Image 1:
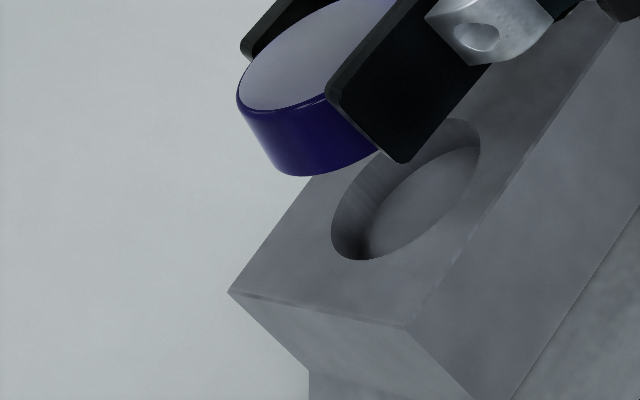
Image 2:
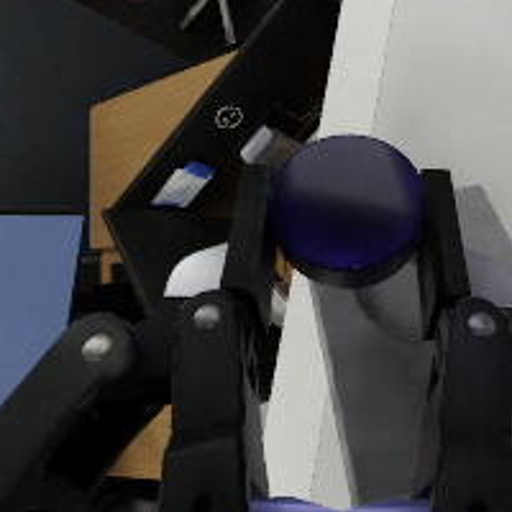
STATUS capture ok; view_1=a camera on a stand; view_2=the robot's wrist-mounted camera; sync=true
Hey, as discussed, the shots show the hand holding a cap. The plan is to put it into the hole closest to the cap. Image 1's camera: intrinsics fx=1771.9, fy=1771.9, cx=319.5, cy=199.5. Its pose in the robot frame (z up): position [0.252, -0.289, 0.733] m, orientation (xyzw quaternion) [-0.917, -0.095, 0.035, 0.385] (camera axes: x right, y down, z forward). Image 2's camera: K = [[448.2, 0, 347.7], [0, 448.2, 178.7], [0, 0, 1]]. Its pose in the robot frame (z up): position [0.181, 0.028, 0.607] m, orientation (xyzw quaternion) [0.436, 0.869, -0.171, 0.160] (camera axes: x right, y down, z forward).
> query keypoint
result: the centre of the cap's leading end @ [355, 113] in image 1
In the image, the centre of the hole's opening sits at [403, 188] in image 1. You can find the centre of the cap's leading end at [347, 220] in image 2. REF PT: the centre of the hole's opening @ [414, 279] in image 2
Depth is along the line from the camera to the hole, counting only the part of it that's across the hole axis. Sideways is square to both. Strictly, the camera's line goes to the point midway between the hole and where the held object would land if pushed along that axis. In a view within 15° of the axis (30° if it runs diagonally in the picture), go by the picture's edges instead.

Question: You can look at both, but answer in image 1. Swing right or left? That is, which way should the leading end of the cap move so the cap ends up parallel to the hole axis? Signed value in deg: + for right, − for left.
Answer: +10
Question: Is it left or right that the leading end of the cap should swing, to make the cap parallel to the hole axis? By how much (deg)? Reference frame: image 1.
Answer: 10° right
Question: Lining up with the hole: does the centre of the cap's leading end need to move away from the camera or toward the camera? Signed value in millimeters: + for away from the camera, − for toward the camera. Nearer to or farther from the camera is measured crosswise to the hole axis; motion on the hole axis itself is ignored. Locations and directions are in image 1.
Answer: +23.9
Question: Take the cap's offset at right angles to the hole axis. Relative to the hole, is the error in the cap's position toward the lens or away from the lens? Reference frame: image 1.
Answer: Toward the lens
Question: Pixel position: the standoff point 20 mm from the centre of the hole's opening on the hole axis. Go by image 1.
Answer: [349, 130]
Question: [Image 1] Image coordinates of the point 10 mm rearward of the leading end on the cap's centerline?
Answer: [331, 75]
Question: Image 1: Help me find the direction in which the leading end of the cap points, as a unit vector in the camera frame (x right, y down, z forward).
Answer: [0.49, 0.74, 0.45]
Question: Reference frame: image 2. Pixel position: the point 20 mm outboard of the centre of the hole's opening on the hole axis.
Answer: [423, 248]
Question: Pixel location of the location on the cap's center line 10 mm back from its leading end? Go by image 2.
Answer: [347, 204]
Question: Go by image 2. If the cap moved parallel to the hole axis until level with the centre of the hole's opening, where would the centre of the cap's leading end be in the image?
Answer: [343, 276]
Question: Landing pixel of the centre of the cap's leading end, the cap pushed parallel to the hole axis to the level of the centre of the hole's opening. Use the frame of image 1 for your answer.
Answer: [451, 216]
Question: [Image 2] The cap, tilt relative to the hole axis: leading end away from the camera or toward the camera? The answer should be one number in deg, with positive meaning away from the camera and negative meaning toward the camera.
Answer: +10
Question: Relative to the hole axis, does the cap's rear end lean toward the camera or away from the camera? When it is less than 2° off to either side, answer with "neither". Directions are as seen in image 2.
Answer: Toward
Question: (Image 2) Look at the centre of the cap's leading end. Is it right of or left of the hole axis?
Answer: Left
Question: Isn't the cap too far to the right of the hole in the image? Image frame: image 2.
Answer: No
